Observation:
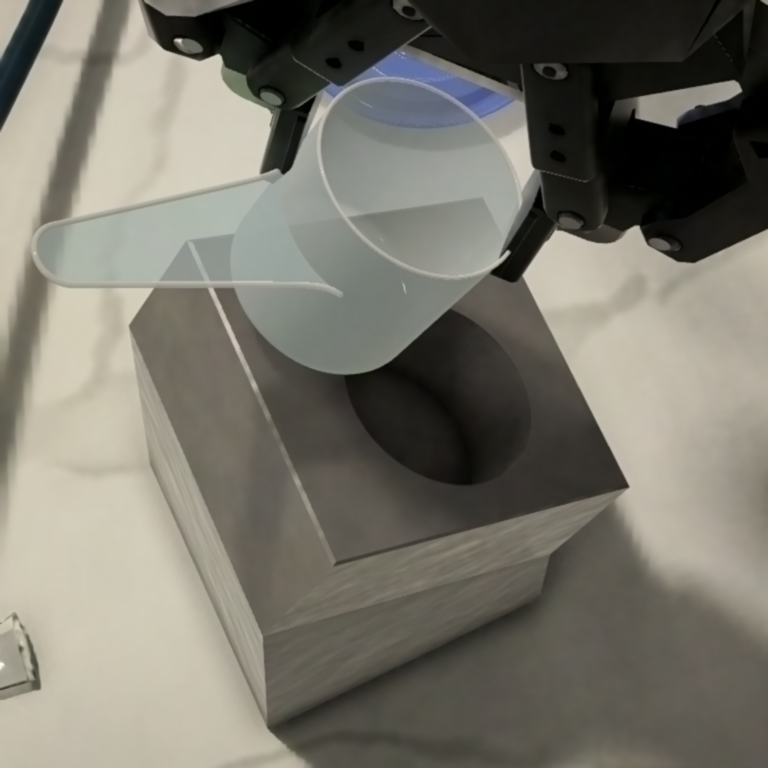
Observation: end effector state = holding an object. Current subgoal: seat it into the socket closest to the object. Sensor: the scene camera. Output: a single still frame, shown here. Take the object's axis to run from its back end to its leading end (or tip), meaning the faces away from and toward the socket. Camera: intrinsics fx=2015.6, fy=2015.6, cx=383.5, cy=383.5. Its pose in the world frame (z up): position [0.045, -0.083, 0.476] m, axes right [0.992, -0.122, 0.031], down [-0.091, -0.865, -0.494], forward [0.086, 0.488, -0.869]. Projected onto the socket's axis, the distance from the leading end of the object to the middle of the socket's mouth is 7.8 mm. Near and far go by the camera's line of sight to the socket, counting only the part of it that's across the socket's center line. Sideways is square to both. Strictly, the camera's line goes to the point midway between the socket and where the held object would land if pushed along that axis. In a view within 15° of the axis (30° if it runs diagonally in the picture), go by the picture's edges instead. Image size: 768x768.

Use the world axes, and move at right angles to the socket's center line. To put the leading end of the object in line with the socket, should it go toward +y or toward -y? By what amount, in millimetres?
-y, 17.6 mm
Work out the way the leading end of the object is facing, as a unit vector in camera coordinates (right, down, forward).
[-0.46, 0.44, 0.77]
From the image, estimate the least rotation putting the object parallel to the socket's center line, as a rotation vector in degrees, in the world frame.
[-3, -1, 1]
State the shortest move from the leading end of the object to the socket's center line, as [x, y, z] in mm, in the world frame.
[28.5, -17.6, -13.0]
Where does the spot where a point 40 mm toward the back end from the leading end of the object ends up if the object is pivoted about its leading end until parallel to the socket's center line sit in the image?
(401, 185)
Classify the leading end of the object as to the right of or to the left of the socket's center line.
left
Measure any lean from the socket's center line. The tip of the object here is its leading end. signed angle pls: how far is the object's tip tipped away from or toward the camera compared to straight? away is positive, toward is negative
+2°
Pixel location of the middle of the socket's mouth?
(439, 390)
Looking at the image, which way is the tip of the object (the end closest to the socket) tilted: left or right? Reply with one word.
left
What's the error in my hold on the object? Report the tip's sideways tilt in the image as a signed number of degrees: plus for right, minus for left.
-3°
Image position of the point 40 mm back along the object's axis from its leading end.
(405, 194)
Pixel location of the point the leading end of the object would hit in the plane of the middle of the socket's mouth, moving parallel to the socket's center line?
(305, 305)
